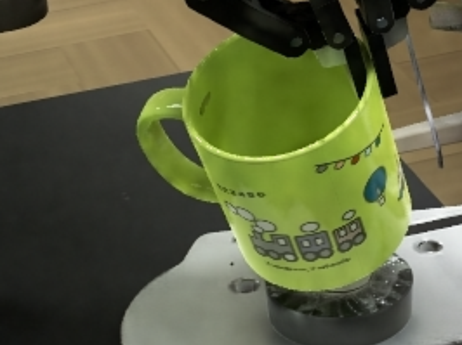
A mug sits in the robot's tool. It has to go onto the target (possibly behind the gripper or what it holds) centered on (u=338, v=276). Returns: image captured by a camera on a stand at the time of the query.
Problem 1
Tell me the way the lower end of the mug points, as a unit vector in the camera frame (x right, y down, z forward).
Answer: [0.28, 0.63, 0.72]
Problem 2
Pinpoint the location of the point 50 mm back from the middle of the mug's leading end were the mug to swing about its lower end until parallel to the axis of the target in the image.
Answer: (320, 128)
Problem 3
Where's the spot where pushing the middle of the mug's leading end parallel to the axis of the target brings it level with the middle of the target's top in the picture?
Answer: (326, 274)
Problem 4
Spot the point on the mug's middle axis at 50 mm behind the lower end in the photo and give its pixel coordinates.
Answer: (300, 154)
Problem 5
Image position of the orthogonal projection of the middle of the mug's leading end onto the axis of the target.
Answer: (336, 223)
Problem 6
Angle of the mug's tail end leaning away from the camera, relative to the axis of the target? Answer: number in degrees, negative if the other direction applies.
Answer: -21
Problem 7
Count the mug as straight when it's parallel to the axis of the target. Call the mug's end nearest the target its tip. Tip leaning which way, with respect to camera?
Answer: Away from the camera.
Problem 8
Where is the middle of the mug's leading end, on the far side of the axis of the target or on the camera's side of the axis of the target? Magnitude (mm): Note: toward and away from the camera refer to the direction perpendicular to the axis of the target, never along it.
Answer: Far side, 2.3 mm
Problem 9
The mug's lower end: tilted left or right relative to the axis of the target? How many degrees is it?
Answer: Right, 11°
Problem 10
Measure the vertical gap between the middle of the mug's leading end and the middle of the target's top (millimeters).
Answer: 29.6 mm
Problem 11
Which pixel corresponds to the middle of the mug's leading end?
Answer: (324, 221)
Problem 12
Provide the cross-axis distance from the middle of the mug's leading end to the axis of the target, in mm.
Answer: 6.1 mm
